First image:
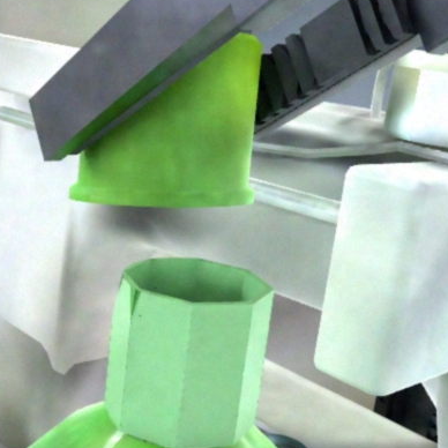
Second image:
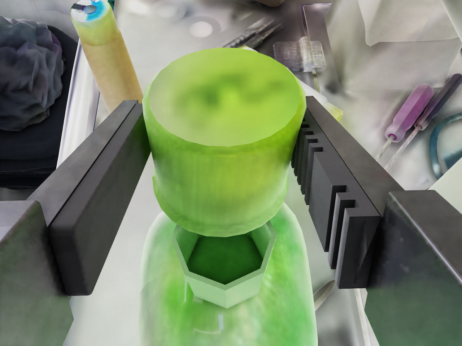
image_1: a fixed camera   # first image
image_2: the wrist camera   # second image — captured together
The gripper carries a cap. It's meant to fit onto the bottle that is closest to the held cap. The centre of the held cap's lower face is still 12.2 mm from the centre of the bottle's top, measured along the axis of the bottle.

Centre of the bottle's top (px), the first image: (195, 278)
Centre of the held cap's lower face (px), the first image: (161, 203)
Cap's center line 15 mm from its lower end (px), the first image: (162, 128)
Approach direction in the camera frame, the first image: [-0.12, 0.96, 0.25]
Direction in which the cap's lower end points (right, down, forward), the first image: [-0.02, 0.99, 0.15]
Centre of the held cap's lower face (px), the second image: (220, 179)
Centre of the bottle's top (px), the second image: (223, 235)
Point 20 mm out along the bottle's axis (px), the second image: (222, 208)
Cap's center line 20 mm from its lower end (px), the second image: (218, 129)
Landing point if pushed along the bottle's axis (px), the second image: (221, 197)
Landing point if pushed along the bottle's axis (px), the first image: (154, 261)
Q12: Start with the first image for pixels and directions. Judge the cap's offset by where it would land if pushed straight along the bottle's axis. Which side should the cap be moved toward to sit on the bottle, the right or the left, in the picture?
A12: right
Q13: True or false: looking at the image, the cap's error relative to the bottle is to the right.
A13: False
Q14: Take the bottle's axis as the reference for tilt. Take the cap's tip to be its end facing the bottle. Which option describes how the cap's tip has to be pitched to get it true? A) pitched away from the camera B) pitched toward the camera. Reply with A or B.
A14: A
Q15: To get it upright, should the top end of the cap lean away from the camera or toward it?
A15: toward
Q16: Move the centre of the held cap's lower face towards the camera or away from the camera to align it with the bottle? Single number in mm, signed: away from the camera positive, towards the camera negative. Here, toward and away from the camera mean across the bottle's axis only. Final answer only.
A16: -9
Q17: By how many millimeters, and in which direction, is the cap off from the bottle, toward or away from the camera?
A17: 9 mm away from the camera
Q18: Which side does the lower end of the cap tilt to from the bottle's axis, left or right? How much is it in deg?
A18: 6° right
